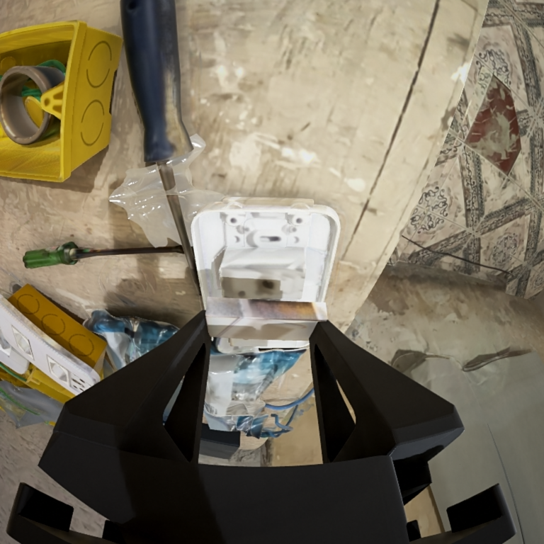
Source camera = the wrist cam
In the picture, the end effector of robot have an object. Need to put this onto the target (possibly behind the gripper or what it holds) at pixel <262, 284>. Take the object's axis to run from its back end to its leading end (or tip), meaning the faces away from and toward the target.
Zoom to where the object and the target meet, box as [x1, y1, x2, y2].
[160, 180, 340, 360]
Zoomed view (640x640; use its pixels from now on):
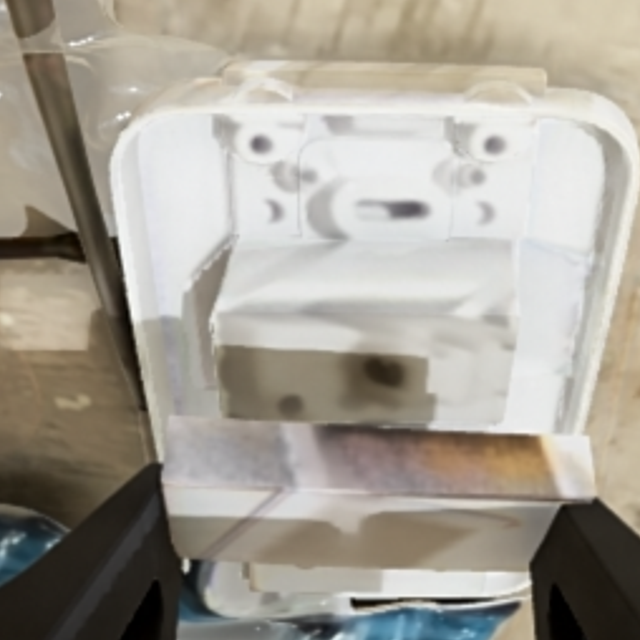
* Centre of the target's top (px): (363, 371)
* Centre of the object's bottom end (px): (366, 483)
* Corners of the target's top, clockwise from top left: (207, 308), (523, 315), (505, 427), (219, 421)
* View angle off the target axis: 42 degrees
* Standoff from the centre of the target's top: 0.034 m
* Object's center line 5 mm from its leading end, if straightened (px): (366, 516)
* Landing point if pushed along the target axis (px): (368, 309)

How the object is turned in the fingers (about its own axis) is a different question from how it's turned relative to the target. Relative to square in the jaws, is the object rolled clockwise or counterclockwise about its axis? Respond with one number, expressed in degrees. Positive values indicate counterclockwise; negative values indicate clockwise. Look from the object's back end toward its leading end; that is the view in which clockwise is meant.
-6

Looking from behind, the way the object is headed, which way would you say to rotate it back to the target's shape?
Counterclockwise.

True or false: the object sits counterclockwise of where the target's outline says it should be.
False.

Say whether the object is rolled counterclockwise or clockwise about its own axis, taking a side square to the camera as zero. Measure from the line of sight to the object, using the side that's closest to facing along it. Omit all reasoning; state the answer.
Clockwise

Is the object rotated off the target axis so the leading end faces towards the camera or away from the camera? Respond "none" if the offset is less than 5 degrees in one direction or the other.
Towards

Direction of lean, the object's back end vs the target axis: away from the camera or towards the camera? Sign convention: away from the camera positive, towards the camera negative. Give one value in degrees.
+15

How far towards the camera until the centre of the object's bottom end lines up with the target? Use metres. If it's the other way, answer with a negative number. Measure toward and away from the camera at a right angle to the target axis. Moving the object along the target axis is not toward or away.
-0.012

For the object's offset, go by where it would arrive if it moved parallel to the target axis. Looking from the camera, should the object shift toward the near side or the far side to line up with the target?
Far side
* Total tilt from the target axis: 15 degrees
